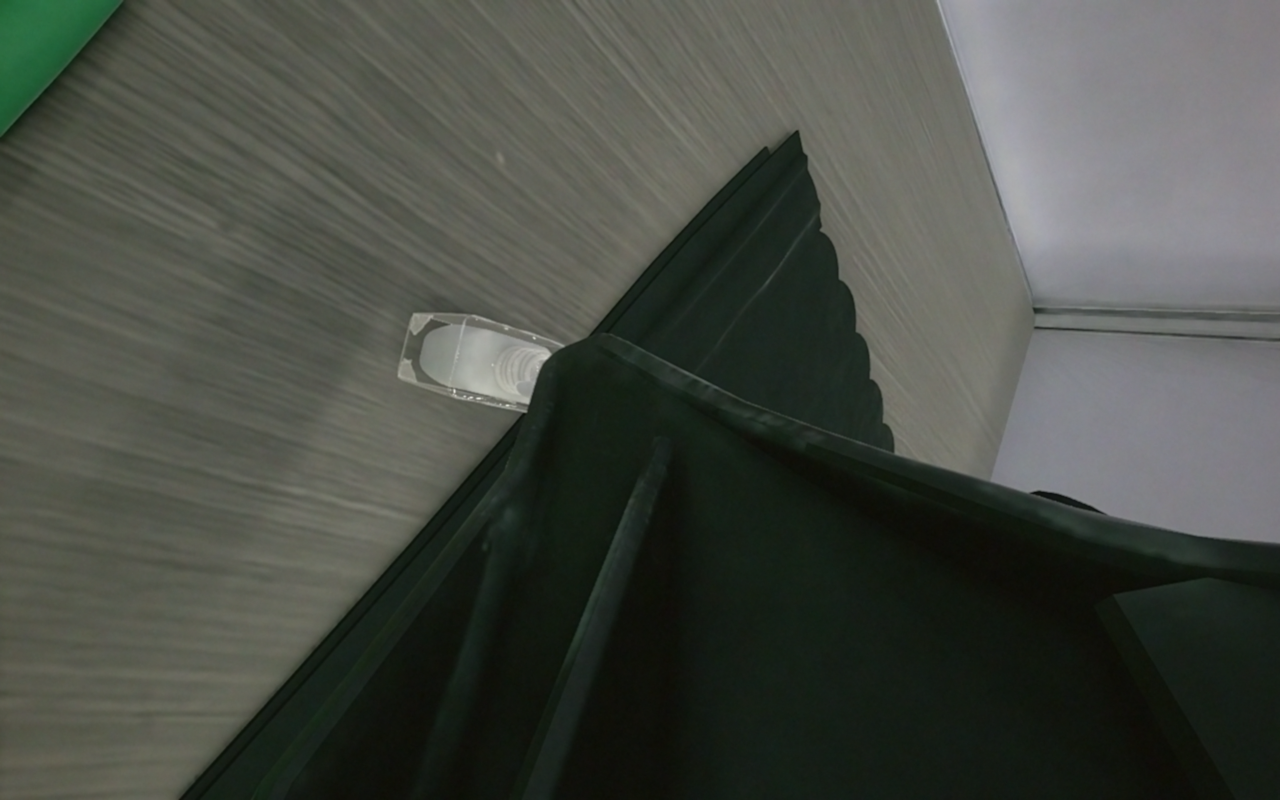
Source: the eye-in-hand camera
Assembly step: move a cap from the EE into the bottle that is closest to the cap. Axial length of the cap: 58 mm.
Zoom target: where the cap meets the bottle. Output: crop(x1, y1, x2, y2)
crop(460, 320, 600, 460)
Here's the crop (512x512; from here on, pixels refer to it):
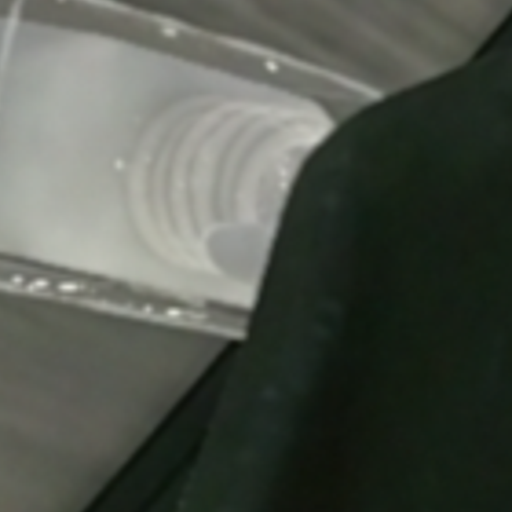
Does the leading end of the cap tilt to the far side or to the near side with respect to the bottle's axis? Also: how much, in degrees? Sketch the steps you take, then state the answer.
If it were straight, the cap would be seen about 34° from end-on
It's seen about 32° from end-on
Its rear end leans 34 - 32 = 2° to the near side, so its leading end points to the far side
Answer: far side, 2 deg
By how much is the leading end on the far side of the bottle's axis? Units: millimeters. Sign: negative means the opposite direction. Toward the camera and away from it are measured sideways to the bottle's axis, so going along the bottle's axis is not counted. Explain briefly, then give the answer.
Leading end at [218, 238], bottle at [306, 202]
Gap along the axis ≈ 0.6 mm
Pushed straight in, it lands at [212, 237]
Its miss has a component of 84.1 px to the near side
Scale that way ≈ 13.19 px/mm
Offset = 84.1 / 13.19 = 6.4 mm
Answer: -6.4
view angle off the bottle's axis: 36 deg
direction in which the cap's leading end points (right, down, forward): [-0.65, -0.23, 0.72]
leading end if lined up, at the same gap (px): [311, 203]
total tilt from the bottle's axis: 6 deg
